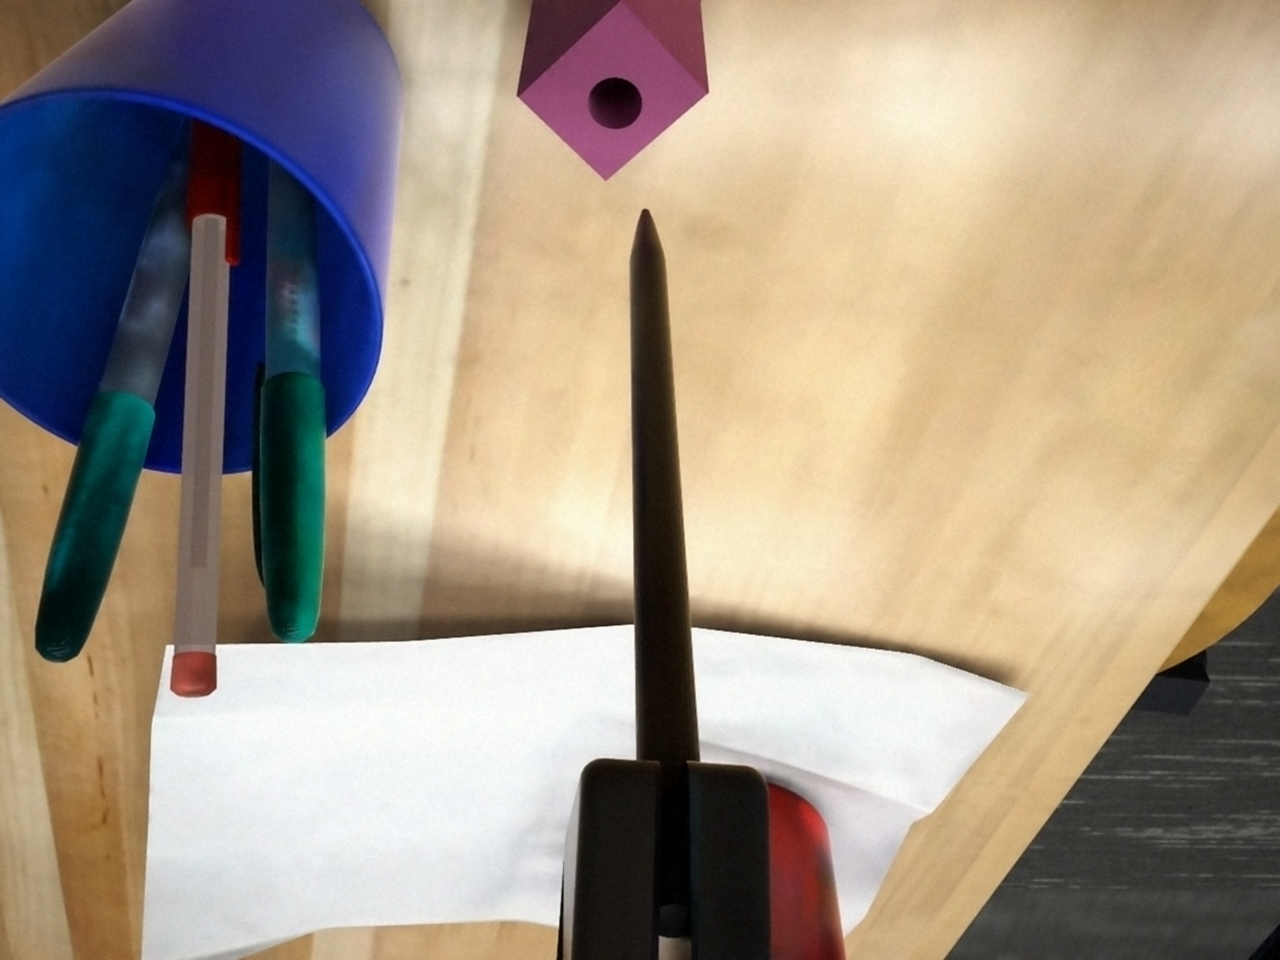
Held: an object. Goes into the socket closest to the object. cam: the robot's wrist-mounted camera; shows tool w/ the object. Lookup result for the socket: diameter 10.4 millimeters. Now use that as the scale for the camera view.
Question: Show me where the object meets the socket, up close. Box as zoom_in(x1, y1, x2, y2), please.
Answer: zoom_in(440, 0, 740, 300)
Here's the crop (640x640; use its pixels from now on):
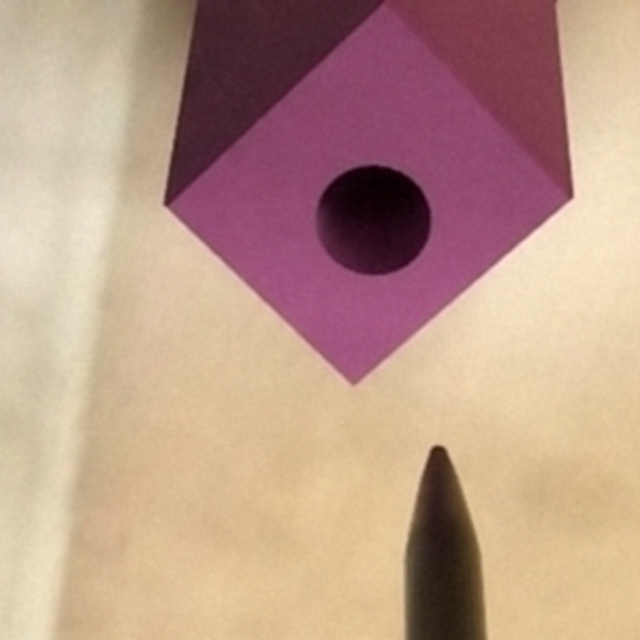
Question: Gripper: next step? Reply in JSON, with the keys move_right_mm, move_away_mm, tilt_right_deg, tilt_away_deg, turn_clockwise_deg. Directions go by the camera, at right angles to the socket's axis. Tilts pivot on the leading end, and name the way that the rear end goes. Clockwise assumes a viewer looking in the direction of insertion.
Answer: {"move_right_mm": -5.9, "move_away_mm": -9.0, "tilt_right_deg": -1, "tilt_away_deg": 7, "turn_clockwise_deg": 0}
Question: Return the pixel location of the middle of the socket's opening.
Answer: (373, 221)
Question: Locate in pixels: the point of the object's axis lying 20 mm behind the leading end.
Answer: (442, 553)
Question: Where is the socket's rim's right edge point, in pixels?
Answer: (432, 222)
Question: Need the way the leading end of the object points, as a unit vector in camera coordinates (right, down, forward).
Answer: [-0.01, -0.57, 0.82]
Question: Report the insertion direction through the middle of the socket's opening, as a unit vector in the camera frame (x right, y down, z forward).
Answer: [0.00, -0.66, 0.75]
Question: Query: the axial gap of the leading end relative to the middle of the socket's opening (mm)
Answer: 26
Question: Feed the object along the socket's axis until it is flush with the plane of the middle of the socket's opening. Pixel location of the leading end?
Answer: (437, 314)
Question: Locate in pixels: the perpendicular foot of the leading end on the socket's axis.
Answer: (369, 355)
